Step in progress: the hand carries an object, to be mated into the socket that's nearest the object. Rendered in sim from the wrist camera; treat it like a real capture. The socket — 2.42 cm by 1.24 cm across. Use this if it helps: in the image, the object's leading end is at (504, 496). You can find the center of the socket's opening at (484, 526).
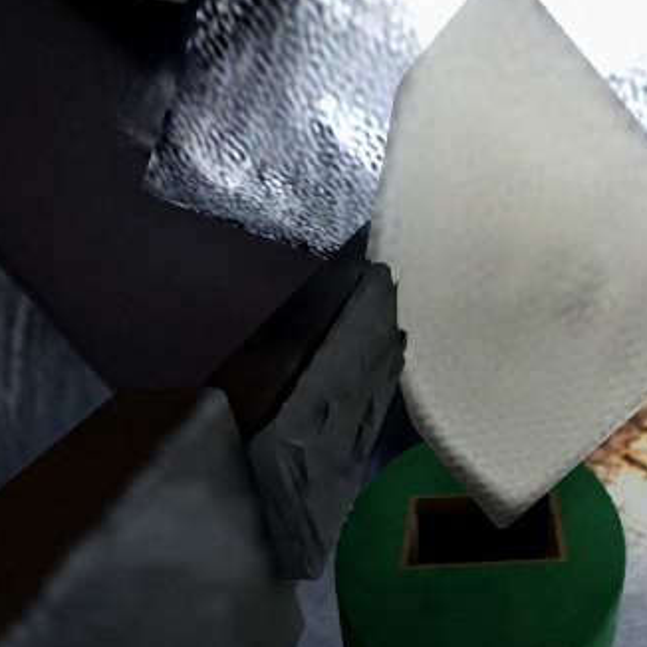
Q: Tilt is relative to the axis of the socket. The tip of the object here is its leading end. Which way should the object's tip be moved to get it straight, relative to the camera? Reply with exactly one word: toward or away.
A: toward

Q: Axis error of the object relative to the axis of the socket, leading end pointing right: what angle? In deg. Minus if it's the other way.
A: -0.4

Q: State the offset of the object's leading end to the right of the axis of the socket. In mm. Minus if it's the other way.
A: 3.3

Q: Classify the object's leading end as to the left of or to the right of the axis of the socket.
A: Right

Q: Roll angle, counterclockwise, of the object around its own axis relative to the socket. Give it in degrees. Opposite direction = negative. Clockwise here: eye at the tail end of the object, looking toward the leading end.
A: -6.8

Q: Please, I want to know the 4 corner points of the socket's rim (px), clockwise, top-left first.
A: (416, 498), (550, 493), (560, 557), (406, 566)

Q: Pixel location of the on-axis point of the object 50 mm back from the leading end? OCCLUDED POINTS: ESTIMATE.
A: (517, 214)

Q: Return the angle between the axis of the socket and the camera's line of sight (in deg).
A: 39.1°

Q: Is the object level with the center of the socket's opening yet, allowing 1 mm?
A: No

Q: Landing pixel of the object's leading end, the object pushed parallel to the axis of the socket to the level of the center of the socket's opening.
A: (503, 528)

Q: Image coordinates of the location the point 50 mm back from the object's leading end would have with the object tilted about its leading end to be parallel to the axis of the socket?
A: (514, 206)

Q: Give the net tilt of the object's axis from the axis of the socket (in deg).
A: 3.4°

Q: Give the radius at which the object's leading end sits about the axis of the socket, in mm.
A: 3.3 mm
